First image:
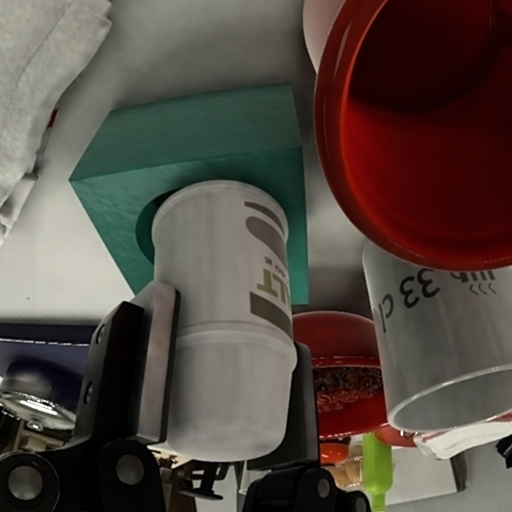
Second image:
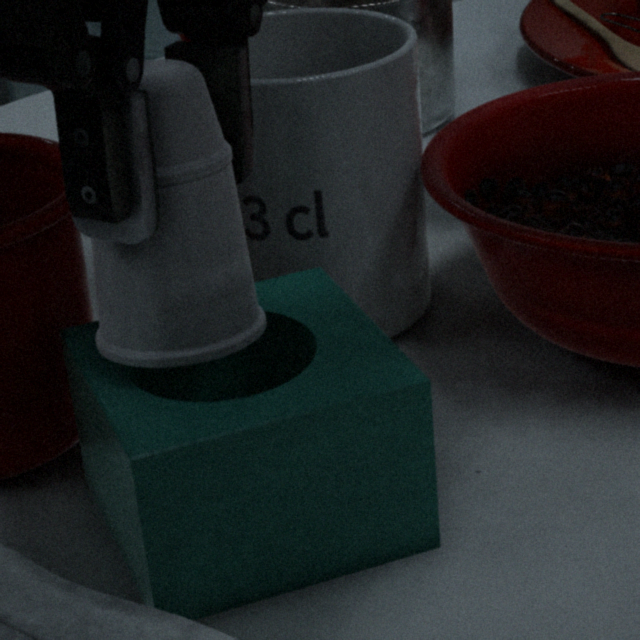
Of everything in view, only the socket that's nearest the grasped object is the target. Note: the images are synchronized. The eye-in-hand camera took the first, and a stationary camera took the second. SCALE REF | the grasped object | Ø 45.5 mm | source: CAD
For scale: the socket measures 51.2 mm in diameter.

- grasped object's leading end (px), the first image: [219, 233]
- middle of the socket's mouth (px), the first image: [204, 242]
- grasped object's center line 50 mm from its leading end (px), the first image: [223, 370]
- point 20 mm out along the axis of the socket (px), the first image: [197, 285]
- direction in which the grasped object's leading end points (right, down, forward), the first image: [0.00, -0.80, 0.60]
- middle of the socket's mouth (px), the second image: [220, 353]
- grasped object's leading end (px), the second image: [181, 334]
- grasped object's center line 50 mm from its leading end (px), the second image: [156, 153]
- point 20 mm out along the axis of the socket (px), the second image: [212, 285]
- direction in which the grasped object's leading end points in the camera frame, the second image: [0.10, 0.93, 0.36]
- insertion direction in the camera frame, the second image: [0.08, 0.89, 0.45]
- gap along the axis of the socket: 4.3 mm
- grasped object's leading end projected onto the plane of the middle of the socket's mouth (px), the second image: [183, 348]
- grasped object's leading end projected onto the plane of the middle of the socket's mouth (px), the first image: [220, 224]
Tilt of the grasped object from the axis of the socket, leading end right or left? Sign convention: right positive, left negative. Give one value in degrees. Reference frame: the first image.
-6
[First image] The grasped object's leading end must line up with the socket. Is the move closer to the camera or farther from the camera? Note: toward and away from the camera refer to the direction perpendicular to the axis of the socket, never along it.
farther
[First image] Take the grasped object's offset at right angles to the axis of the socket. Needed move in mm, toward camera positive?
-9.9 mm
